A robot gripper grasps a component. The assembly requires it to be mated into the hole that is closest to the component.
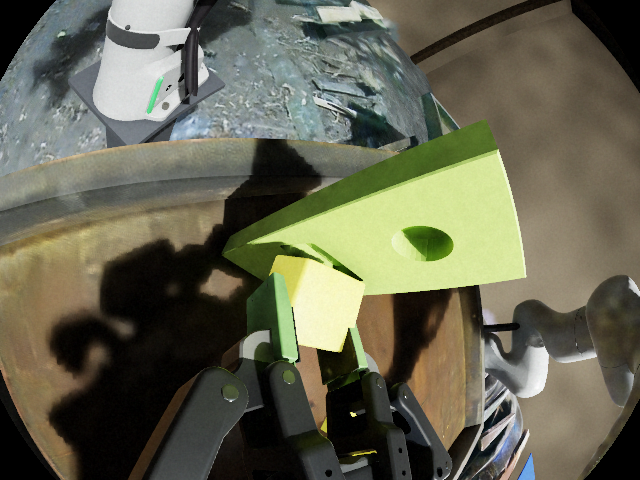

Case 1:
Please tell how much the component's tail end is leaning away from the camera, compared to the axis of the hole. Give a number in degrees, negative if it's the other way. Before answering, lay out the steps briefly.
If it were straight, the component would be seen about 67° from end-on
It's seen about 79° from end-on
Its tail end leans 79 - 67 = 12° further from the camera, so its leading end points nearer to the camera
Final answer: 12
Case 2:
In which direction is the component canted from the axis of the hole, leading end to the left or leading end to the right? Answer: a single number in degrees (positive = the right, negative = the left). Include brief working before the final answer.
Leading end at [322, 269]
30 mm back along its center line: [303, 334]
If it were straight, that would be at [300, 333]
The difference has a component of 3.3 px to the right
At about 2.4 px/mm, that's 3.3 / 2.4 = 1.4 mm
Its tail end leans asin(1.4 / 30) = 3° that way, so its leading end points to the left
Final answer: -3
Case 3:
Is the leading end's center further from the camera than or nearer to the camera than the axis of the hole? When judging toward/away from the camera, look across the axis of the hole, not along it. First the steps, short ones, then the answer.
Leading end at [322, 269], hole at [322, 264]
Gap along the axis ≈ 5.2 mm
Pushed straight in, it lands at [325, 259]
Its miss has a component of 5.9 px nearer to the camera
Scale that way ≈ 0.9 px/mm
Offset = 5.9 / 0.9 = 6.6 mm
Final answer: Nearer
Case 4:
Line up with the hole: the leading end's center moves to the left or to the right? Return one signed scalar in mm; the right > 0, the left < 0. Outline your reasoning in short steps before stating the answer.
Leading end at [322, 269], hole at [322, 264]
Gap along the axis ≈ 5.2 mm
Pushed straight in, it lands at [325, 259]
Its miss has a component of 1.7 px to the right
Scale that way ≈ 2.14 px/mm
Offset = 1.7 / 2.14 = 0.8 mm
Final answer: -0.8
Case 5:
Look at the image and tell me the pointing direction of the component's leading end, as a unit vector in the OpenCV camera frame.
[0.27, -0.92, 0.30]
